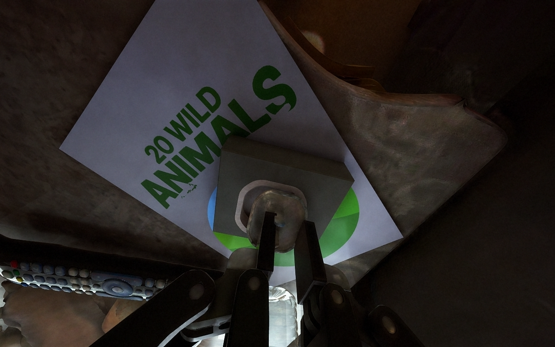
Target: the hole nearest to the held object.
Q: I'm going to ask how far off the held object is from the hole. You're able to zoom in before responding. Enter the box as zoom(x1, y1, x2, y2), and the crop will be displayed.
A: zoom(210, 150, 340, 280)
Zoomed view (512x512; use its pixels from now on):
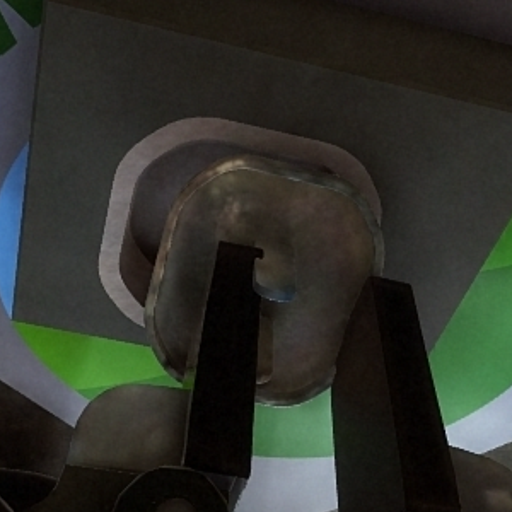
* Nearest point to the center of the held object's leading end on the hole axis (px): (232, 279)
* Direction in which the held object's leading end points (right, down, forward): [0.00, -0.21, 0.98]

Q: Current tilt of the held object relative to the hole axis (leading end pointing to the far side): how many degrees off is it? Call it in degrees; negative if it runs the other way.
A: 20.2

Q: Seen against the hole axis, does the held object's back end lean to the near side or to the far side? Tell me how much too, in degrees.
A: 20.2° to the near side
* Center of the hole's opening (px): (235, 247)
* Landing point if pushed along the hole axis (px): (264, 246)
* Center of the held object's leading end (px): (263, 278)

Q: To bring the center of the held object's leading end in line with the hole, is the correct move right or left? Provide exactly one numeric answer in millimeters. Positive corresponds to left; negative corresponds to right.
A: 5

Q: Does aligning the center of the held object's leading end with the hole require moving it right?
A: No
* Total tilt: 20.2°
